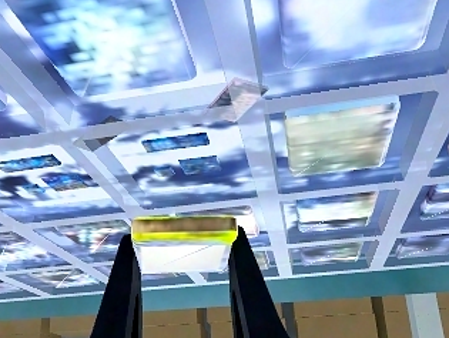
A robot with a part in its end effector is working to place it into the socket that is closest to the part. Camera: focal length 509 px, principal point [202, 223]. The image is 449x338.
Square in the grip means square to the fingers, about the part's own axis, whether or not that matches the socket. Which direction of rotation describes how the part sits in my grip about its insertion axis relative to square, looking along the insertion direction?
Clockwise
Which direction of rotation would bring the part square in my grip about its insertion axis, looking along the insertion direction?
Counterclockwise
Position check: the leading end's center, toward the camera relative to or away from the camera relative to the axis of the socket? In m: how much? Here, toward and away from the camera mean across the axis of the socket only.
away, 0.008 m
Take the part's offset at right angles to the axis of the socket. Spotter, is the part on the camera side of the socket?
No
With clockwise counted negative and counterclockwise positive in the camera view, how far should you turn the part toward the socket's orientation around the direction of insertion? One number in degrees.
+15°
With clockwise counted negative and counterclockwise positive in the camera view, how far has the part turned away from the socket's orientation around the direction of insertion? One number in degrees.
-15°
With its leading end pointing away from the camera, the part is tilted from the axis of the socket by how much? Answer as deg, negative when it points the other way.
2
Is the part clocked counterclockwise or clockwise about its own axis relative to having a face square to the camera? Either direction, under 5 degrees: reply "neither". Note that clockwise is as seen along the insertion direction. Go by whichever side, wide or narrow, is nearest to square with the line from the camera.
neither
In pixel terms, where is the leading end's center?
[182, 237]
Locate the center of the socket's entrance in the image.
[181, 172]
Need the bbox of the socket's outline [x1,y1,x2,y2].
[82, 118, 258, 210]
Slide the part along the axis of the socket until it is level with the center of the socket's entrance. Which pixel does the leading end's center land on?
[181, 185]
